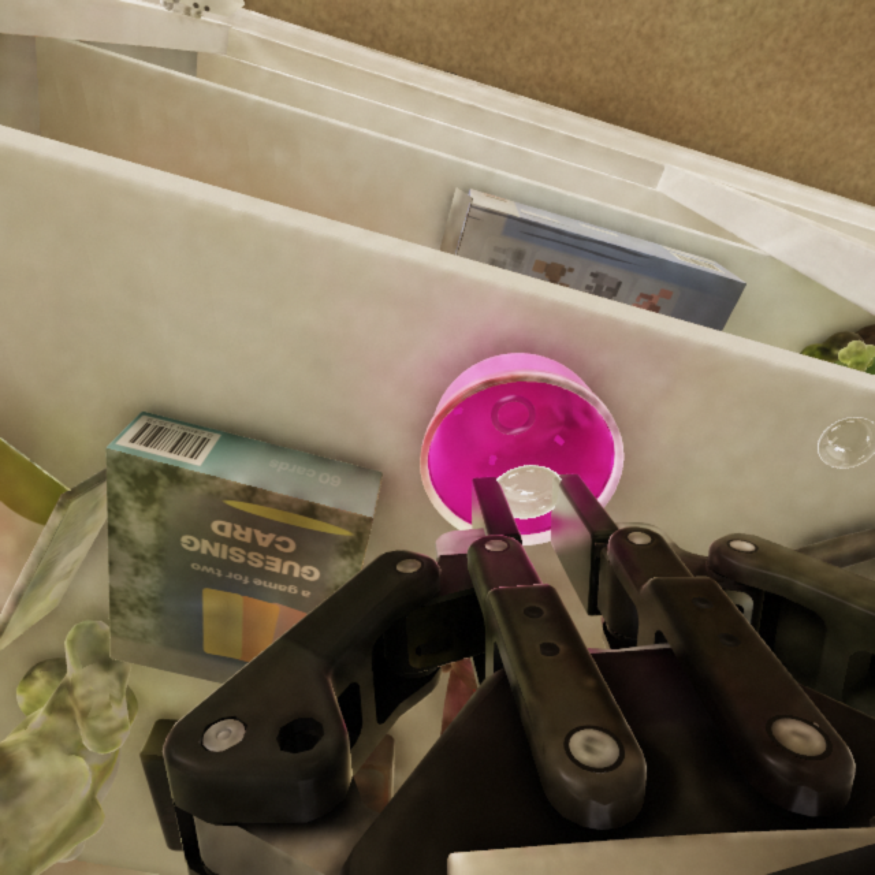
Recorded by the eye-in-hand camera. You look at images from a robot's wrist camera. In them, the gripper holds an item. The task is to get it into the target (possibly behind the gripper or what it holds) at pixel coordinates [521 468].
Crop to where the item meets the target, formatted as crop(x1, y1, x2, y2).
crop(340, 310, 730, 700)
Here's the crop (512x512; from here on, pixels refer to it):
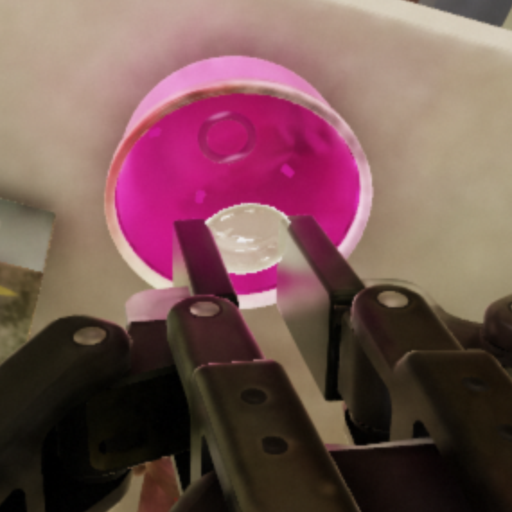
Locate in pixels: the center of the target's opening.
(237, 207)
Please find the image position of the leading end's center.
(243, 227)
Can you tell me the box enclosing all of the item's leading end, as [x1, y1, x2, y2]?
[199, 198, 287, 253]
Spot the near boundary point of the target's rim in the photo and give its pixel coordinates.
(220, 96)
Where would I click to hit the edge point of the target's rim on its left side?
(115, 224)
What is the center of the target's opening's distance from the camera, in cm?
18.1 cm
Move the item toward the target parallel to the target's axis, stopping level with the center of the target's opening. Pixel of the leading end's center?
(240, 206)
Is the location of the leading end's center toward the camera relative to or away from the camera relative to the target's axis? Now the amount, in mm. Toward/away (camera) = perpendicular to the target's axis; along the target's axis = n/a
0.2 mm toward
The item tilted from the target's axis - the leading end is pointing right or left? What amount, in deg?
2 degrees left
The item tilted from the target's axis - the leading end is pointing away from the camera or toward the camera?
Toward
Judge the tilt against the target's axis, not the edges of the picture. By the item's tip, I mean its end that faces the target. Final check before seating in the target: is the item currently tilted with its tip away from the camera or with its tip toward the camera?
It is tilted with its tip 18° toward the camera.
